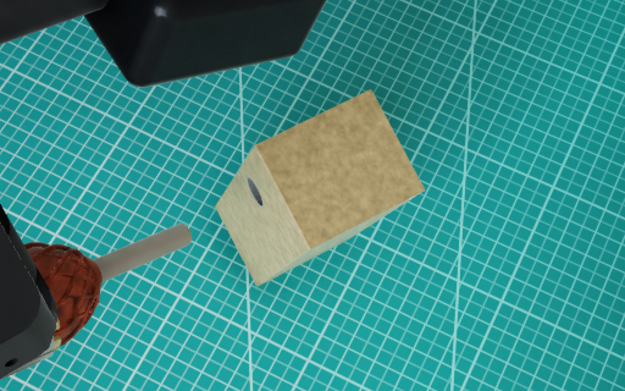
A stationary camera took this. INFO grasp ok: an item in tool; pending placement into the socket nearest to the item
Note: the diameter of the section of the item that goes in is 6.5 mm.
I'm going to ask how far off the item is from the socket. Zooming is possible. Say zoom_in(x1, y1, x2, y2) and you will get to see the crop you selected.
zoom_in(20, 80, 290, 350)
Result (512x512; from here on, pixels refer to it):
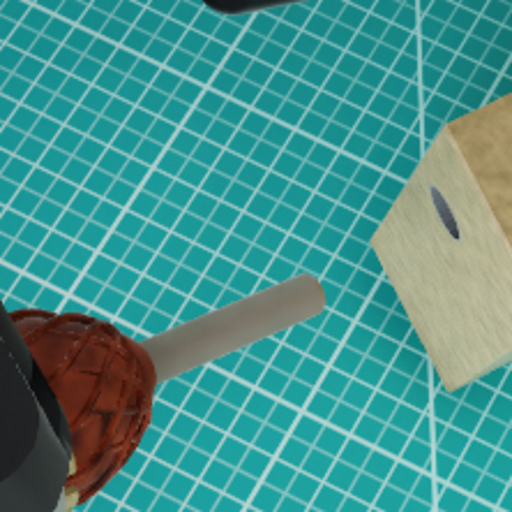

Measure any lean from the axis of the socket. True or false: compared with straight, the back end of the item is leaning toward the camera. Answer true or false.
true

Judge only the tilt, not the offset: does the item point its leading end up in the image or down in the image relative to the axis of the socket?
Down

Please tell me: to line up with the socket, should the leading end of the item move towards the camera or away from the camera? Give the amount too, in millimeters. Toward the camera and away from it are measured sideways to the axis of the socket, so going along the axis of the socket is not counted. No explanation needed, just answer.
Away, 2 mm

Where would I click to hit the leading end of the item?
x=316, y=291

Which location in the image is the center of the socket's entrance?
x=445, y=213

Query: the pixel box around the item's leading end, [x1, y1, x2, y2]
[305, 270, 328, 311]

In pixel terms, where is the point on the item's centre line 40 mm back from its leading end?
x=72, y=395

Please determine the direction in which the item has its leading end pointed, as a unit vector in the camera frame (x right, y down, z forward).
[0.81, -0.35, 0.48]

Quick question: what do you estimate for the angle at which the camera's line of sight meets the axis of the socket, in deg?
78°

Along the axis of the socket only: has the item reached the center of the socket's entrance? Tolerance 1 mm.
No

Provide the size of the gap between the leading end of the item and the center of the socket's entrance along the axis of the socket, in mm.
23 mm

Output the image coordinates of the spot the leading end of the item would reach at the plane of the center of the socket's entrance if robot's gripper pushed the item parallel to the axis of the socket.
x=452, y=223
